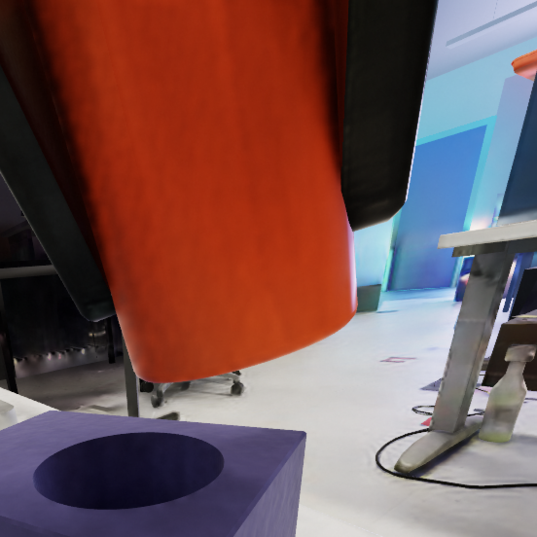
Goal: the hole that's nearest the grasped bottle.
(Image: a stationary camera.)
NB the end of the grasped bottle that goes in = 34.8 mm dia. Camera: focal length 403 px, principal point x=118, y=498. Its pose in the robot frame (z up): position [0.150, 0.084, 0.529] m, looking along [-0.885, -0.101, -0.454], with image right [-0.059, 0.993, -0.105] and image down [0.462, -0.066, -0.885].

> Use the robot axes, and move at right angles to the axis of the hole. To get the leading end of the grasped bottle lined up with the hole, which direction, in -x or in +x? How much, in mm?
-x, 2.5 mm

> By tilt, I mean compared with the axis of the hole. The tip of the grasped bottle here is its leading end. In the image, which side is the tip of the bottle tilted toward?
Right

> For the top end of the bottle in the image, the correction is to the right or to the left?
right

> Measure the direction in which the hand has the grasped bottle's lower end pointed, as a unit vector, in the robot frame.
[-0.02, 0.21, -0.98]

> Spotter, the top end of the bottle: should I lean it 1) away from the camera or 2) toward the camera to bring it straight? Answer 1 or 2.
1

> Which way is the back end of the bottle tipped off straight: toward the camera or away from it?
The back end is tipped toward the camera.

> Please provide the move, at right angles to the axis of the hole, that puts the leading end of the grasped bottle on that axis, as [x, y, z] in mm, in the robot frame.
[-2.5, -20.4, 0.0]

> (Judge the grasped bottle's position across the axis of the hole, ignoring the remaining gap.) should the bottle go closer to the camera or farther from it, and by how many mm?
farther from the camera, 1.3 mm

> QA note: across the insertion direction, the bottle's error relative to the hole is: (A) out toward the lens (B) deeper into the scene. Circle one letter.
A
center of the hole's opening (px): x=126, y=463
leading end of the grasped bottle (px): x=236, y=346
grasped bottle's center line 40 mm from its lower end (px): x=175, y=17
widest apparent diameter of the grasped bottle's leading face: 229 px
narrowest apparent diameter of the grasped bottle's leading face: 44 px
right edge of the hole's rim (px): x=224, y=458
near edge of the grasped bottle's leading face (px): x=256, y=368
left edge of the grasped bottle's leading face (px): x=136, y=377
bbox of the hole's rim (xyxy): [32, 432, 224, 509]
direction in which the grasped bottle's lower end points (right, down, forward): [0.31, 0.84, 0.44]
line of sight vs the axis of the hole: 67.8°
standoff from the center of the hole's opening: 20.3 mm
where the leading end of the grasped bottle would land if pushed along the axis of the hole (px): x=233, y=460
